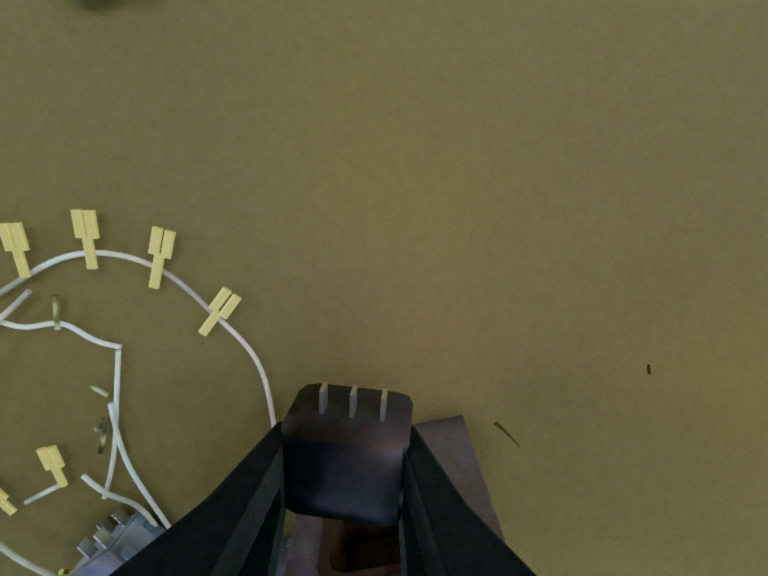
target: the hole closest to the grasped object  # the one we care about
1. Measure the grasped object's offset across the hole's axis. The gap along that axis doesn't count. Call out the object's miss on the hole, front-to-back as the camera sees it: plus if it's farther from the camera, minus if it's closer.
-10.0 mm
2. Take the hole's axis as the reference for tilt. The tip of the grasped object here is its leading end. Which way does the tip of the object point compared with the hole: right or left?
Left
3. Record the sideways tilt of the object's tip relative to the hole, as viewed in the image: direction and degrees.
Left, 13°
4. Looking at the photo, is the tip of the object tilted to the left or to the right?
To the left.
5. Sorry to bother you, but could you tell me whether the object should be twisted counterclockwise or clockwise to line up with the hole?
Counterclockwise
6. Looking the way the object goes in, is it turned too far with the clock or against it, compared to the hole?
With it
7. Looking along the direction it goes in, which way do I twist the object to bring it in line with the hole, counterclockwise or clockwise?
Twist it 8° counterclockwise.
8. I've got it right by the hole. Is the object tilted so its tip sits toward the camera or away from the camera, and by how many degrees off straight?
Tip away from the camera, 7°
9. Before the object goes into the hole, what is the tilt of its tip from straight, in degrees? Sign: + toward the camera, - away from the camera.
-7°
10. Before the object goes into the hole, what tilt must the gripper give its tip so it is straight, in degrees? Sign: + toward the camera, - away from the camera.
+7°
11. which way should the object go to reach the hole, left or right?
right
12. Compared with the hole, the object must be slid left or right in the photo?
Right
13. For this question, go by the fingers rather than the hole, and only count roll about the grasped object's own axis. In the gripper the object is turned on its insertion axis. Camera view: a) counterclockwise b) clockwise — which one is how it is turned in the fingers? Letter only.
b
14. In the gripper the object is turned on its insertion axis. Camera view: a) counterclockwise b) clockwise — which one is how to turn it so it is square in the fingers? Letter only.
a
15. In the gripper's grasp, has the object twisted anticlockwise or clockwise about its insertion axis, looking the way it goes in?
Clockwise
